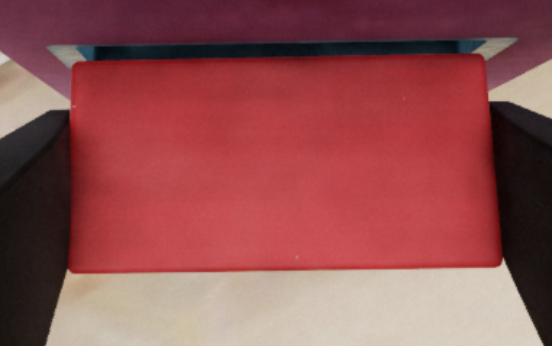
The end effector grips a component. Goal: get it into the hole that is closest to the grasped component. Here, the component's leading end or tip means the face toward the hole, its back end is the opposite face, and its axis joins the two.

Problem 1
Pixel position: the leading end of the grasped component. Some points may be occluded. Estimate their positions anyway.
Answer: [274, 65]

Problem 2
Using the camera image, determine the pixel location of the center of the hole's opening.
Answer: [276, 55]

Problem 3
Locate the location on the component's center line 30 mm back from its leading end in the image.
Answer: [280, 264]

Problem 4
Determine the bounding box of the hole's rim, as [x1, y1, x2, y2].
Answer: [74, 39, 489, 68]

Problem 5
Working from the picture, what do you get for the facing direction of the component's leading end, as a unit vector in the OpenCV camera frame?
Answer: [-0.02, -0.98, 0.19]

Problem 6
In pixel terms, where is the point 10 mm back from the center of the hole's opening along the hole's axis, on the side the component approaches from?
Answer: [278, 117]

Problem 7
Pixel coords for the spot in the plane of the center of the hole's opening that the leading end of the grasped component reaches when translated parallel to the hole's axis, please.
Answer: [273, 52]

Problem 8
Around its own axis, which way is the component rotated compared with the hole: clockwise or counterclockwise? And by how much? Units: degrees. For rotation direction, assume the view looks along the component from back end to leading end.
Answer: clockwise, 1°

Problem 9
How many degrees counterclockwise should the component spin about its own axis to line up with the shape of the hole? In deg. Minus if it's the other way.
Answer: 1
